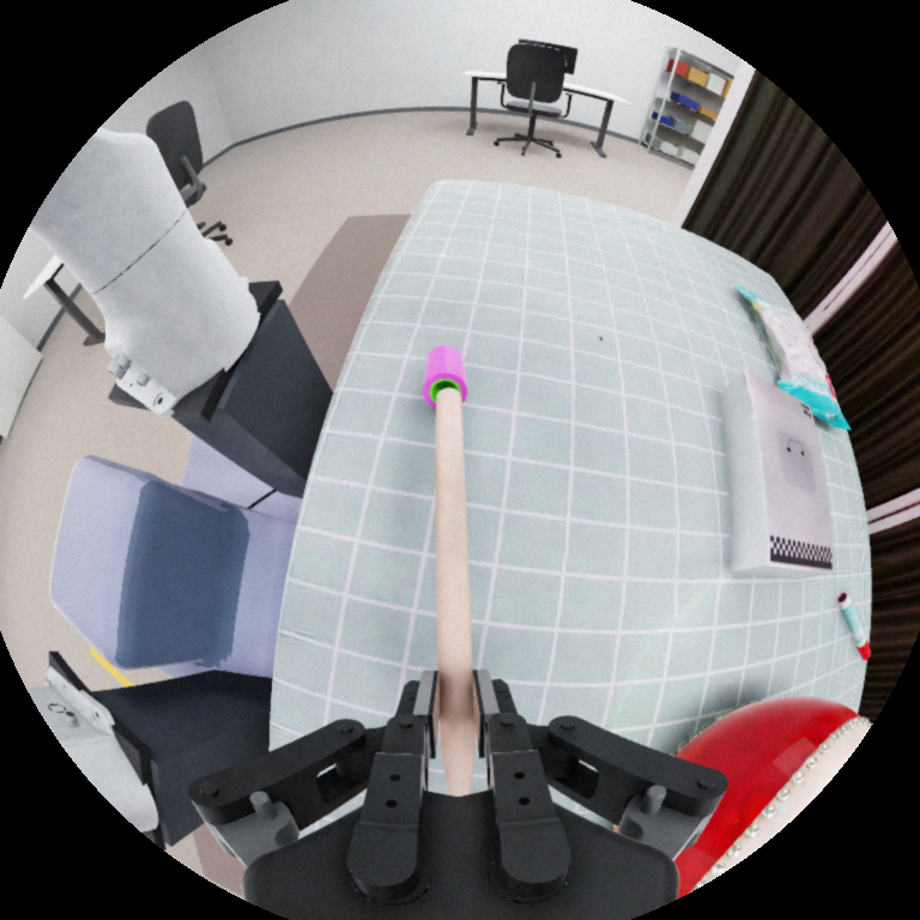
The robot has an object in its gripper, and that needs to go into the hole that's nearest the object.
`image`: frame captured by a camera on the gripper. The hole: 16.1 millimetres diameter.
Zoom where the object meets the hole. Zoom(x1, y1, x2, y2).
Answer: zoom(380, 360, 500, 480)
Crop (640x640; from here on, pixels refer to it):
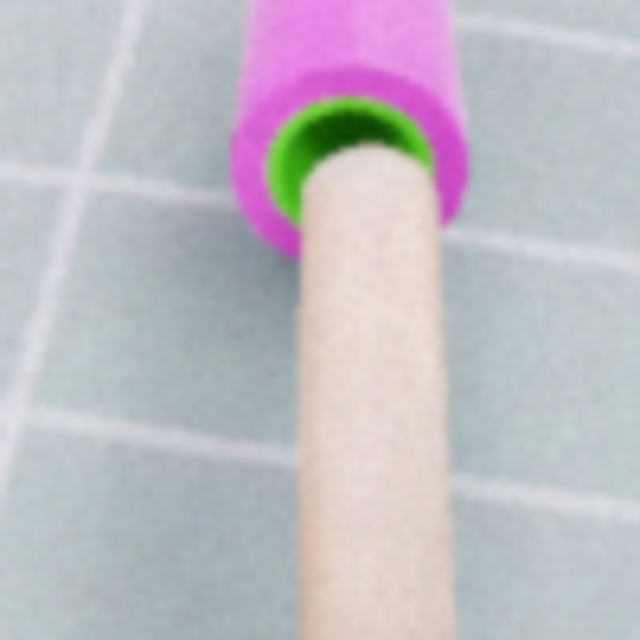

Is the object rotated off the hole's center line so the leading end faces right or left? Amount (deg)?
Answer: 0°

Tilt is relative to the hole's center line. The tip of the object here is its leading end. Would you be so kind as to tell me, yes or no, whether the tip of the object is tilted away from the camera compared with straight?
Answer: No

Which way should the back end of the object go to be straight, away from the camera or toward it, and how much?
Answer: Toward the camera, 20 degrees.

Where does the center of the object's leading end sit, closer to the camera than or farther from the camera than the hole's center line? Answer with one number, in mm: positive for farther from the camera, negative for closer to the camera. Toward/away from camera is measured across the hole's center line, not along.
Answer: -2

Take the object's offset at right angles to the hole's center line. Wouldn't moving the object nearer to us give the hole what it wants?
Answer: No

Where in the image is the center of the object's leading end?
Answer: (368, 175)

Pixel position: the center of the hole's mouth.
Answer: (349, 171)

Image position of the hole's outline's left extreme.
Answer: (279, 172)

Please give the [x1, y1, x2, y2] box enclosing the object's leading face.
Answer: [310, 136, 427, 211]

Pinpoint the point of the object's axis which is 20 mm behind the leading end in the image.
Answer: (371, 317)

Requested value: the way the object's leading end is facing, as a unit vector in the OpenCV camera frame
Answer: [-0.03, -0.88, 0.48]

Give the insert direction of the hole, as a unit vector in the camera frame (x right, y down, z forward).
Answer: [-0.04, -0.65, 0.76]

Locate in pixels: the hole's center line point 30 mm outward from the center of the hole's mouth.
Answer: (350, 314)

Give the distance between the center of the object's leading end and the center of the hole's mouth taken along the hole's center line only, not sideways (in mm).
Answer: 4

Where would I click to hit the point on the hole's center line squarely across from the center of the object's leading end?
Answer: (349, 188)

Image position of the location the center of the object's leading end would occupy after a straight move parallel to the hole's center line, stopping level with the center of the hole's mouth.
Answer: (368, 157)
